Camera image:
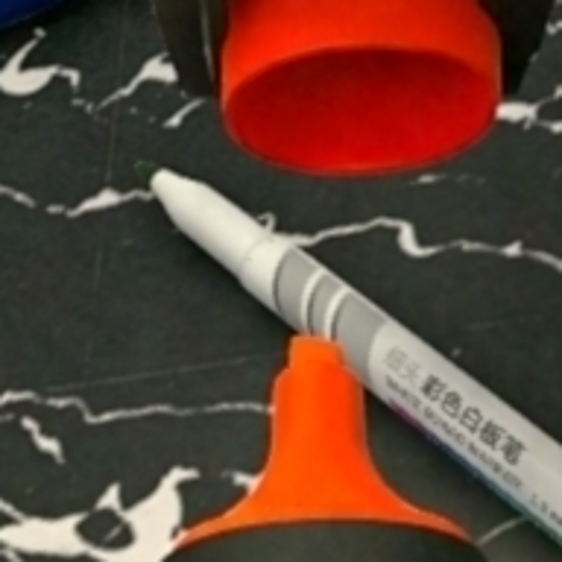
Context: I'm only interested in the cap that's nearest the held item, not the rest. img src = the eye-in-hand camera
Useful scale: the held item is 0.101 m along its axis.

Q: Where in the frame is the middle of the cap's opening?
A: (361, 110)

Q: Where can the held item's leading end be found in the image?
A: (316, 336)

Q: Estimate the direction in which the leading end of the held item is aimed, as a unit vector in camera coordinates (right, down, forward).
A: [0.00, -0.73, 0.68]

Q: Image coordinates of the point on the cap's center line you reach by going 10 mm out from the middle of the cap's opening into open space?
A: (363, 182)

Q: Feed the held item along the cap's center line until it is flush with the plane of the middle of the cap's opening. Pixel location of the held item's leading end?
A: (317, 128)

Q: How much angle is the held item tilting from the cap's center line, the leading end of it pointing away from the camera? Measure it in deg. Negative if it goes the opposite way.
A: 1

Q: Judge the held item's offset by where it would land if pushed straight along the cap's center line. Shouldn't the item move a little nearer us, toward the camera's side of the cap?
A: Yes

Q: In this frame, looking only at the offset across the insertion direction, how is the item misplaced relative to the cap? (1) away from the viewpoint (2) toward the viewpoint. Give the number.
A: 1
